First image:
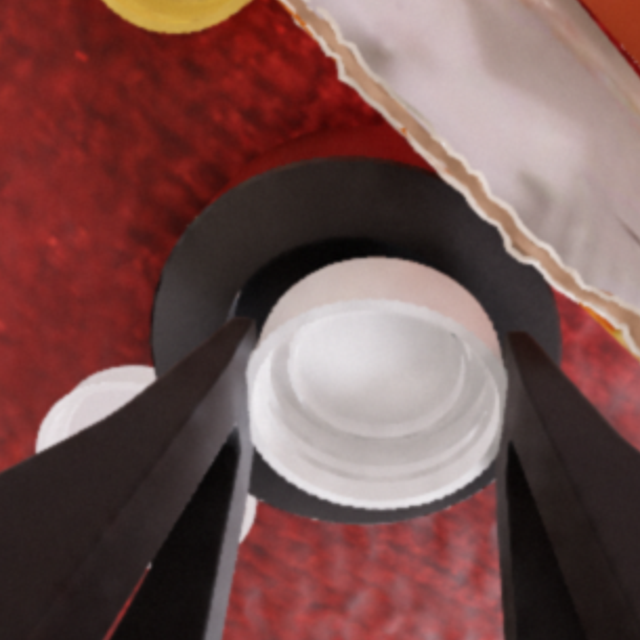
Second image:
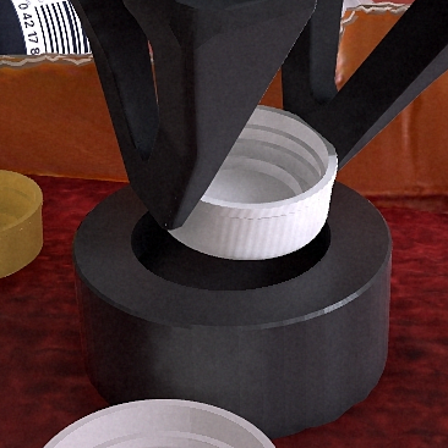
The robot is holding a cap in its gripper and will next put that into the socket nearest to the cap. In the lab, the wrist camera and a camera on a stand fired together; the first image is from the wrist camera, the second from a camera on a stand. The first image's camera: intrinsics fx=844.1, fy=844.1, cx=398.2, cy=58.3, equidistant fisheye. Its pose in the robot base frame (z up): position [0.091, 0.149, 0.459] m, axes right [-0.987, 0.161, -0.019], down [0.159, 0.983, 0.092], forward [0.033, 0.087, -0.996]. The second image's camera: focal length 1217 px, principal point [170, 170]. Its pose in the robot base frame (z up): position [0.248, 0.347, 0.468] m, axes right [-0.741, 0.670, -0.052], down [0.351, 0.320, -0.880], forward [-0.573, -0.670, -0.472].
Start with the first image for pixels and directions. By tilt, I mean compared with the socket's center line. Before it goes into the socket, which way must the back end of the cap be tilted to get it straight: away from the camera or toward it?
The back end must be tilted 9° toward the camera.
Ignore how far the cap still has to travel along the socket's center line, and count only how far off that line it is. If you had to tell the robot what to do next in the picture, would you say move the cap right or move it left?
I'd say move it left.
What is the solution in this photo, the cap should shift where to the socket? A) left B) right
A
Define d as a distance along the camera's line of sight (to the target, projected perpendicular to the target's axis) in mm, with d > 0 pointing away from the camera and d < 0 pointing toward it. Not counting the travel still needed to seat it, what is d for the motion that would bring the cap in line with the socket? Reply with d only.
2.9
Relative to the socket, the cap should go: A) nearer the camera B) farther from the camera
B
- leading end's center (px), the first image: [380, 355]
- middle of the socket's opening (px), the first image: [352, 360]
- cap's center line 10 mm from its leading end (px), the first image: [376, 397]
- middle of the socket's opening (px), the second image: [230, 234]
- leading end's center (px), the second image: [240, 210]
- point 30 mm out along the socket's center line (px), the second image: [225, 93]
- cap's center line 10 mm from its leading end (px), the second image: [243, 168]
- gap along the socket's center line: 3.0 mm
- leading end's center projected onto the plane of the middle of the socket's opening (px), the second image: [240, 223]
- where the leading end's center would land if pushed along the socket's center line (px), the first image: [380, 346]
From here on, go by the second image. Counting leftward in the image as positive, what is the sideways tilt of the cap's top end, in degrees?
-5°
